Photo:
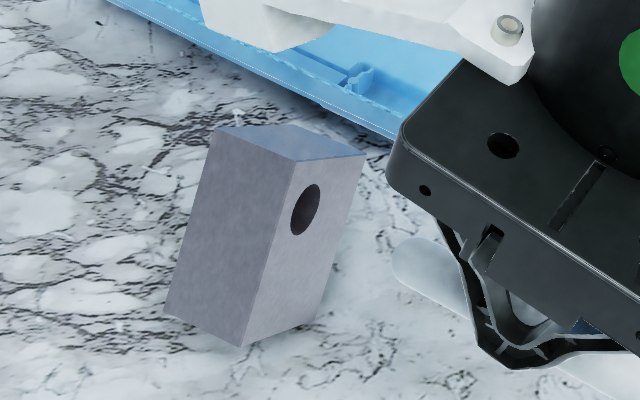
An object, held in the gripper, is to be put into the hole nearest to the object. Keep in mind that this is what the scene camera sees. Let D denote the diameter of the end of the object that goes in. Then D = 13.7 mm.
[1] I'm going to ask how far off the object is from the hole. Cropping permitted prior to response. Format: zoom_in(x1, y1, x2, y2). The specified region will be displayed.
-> zoom_in(220, 40, 580, 400)
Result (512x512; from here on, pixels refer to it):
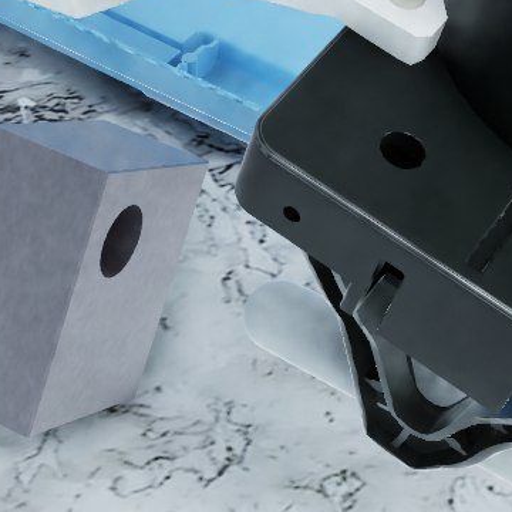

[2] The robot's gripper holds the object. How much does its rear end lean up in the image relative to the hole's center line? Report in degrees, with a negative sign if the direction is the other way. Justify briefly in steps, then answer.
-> Leading end at (249, 300)
30 mm back along its center line: (390, 372)
If it were straight, that would be at (395, 362)
The difference has a component of 10.8 px down in the image
At about 5.58 px/mm, that's 10.8 / 5.58 = 1.9 mm
Its rear end leans asin(1.9 / 30) = 4° that way, so its leading end points up in the image
=> -4

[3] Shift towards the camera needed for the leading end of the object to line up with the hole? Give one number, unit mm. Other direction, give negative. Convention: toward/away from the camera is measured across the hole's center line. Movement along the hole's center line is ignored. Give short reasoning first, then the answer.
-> Leading end at (249, 300), hole at (121, 241)
Gap along the axis ≈ 26.7 mm
Pushed straight in, it lands at (128, 248)
Its miss has a component of 9.4 px farther from the camera
Scale that way ≈ 2.09 px/mm
Offset = 9.4 / 2.09 = 4.5 mm
=> 4.5

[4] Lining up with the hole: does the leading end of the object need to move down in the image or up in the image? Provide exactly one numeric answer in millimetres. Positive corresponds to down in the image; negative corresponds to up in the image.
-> -0.6

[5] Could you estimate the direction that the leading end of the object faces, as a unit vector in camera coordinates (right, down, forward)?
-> [-0.82, -0.42, 0.40]
